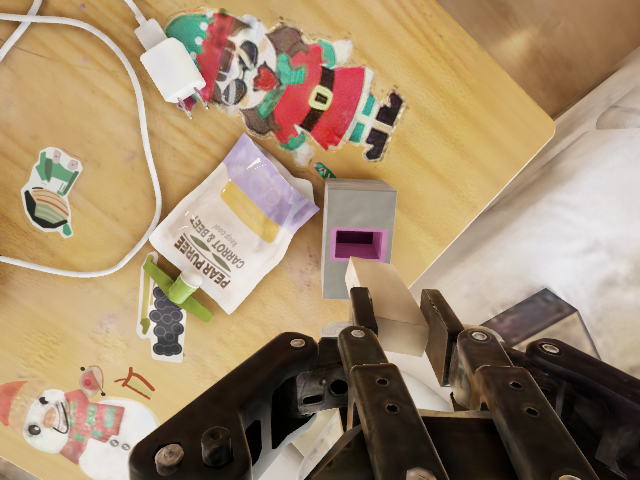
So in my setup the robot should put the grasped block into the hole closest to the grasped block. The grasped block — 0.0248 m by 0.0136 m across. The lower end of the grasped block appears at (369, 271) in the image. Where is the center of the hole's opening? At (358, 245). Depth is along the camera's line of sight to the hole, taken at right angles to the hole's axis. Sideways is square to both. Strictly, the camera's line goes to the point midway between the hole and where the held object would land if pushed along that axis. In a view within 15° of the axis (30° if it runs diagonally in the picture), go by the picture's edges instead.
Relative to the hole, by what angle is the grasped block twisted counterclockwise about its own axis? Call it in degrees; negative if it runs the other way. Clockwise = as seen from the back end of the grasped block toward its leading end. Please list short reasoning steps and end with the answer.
Across its leading end, its midline runs from (347, 267) to (390, 275)
Matched to the hole, that would run from (346, 270) to (391, 272)
So it's rolled about 10° clockwise
Answer: -10
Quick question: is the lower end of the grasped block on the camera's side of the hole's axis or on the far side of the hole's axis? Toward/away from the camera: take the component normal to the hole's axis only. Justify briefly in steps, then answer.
Leading end at (369, 271), hole at (358, 245)
Gap along the axis ≈ 32.2 mm
Pushed straight in, it lands at (362, 254)
Its miss has a component of 9.8 px away from the camera
Scale that way ≈ 1.5 px/mm
Offset = 9.8 / 1.5 = 6.5 mm
Answer: far side
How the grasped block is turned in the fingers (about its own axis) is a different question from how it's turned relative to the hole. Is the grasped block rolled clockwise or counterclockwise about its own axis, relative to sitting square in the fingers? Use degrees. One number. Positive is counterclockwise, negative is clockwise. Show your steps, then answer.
Across its leading end, its midline runs from (347, 267) to (390, 275)
Square in the fingers, that would run from (346, 271) to (391, 271)
So it's rolled about 11° clockwise
Answer: -11
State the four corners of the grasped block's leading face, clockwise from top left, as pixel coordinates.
(350, 255), (393, 264), (387, 286), (344, 278)
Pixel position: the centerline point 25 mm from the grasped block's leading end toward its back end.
(376, 288)
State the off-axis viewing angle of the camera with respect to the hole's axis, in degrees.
18
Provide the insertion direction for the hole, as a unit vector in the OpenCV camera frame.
[-0.02, -0.27, 0.96]
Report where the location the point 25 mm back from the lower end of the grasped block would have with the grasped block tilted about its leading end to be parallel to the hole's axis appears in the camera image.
(375, 288)
